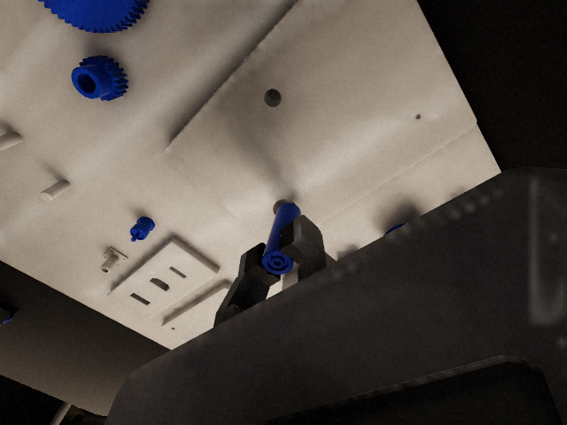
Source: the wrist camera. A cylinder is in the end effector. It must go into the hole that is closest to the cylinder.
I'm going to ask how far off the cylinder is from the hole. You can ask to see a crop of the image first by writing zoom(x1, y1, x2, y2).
zoom(220, 150, 350, 280)
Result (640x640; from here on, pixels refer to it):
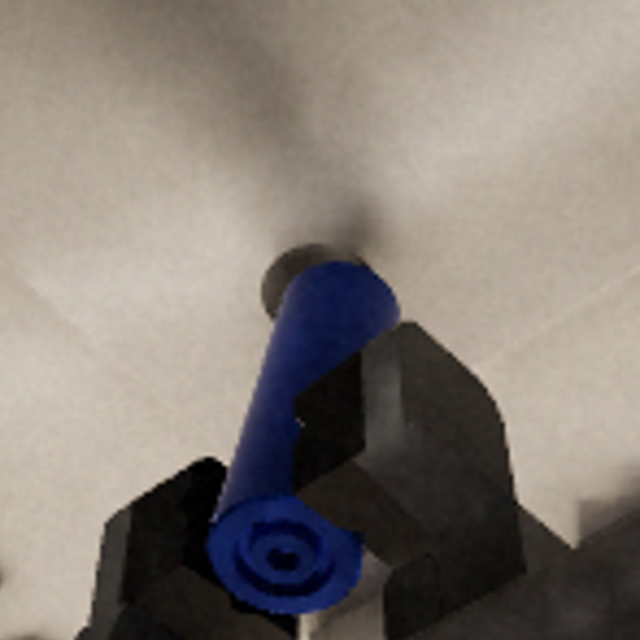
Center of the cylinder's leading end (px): (340, 312)

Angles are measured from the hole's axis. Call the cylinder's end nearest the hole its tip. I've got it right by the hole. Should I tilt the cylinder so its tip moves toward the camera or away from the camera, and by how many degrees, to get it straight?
Tip toward the camera, 4.0°

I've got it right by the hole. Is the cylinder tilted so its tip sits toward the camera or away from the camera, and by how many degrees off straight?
Tip away from the camera, 4.0°

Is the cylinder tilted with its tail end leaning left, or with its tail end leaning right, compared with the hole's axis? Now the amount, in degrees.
4.1 deg left
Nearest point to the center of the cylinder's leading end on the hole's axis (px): (316, 331)
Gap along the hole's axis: 8.5 mm
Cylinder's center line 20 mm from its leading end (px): (321, 397)
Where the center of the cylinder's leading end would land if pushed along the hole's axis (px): (344, 277)
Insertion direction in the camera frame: [0.07, -0.58, 0.81]

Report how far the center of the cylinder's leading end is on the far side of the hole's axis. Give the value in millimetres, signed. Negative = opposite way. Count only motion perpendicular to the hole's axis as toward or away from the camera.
-3.5

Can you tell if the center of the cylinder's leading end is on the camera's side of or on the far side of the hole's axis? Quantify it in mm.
3.5 mm to the camera's side
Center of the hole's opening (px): (320, 295)
